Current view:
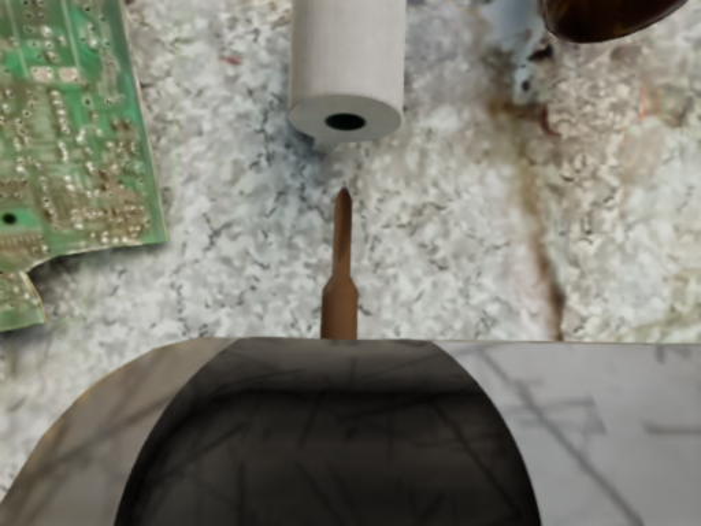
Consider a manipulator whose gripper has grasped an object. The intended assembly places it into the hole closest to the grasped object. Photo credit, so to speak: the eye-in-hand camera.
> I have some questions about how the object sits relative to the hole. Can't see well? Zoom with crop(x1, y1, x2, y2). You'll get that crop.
crop(150, 40, 460, 350)
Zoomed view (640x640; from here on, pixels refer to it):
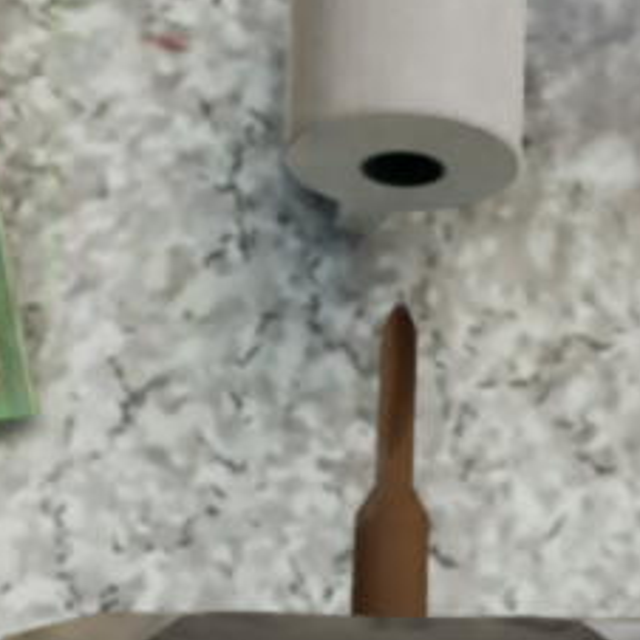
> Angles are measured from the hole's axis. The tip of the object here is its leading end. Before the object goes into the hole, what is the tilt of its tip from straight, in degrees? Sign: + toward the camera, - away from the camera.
-12°
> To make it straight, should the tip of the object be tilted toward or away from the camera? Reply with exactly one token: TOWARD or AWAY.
TOWARD
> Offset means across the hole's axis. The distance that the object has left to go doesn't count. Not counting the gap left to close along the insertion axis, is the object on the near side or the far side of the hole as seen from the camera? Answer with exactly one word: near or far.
near
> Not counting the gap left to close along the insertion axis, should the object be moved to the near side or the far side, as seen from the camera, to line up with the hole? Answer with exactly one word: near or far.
far
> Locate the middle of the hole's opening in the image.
(402, 170)
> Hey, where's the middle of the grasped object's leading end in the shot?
(401, 286)
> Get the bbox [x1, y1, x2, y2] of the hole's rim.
[364, 152, 442, 185]
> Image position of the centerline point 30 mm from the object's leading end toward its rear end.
(393, 501)
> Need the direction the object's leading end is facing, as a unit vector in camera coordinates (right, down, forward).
[0.03, -0.98, 0.21]
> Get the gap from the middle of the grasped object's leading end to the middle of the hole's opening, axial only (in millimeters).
18.5 mm
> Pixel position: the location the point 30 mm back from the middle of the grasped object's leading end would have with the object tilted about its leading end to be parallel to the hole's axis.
(395, 503)
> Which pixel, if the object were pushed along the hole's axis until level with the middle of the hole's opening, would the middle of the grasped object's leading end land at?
(404, 152)
